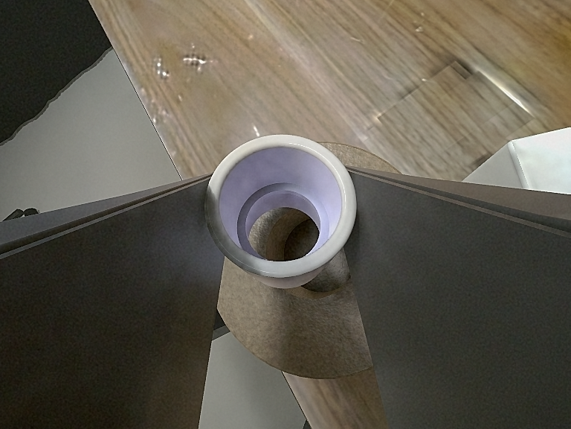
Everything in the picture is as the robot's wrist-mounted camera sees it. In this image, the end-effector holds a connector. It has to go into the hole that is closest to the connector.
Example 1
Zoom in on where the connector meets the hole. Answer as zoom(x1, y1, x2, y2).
zoom(160, 130, 410, 380)
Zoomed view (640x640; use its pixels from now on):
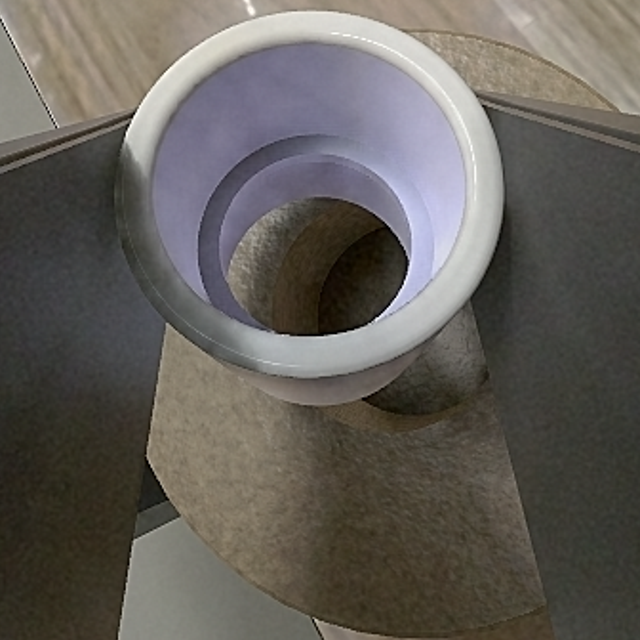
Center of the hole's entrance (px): (383, 308)
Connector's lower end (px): (319, 286)
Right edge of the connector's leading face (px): (435, 290)
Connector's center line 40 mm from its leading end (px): (310, 190)
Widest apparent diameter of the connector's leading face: 230 px
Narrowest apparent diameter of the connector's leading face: 225 px
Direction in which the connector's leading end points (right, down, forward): [0.02, 0.31, 0.95]
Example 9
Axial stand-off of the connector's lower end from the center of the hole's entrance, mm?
Can't tell exactly from nearly end-on: probably 3 to 14 mm. A side view would help.
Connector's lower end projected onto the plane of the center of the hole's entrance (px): (327, 289)
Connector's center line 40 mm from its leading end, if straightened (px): (201, 248)
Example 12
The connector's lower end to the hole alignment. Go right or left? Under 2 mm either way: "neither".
Right
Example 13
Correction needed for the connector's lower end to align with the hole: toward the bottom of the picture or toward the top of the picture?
Down
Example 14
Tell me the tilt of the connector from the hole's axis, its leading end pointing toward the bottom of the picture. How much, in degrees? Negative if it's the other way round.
+7
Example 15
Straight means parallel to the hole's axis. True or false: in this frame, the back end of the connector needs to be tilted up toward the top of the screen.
False
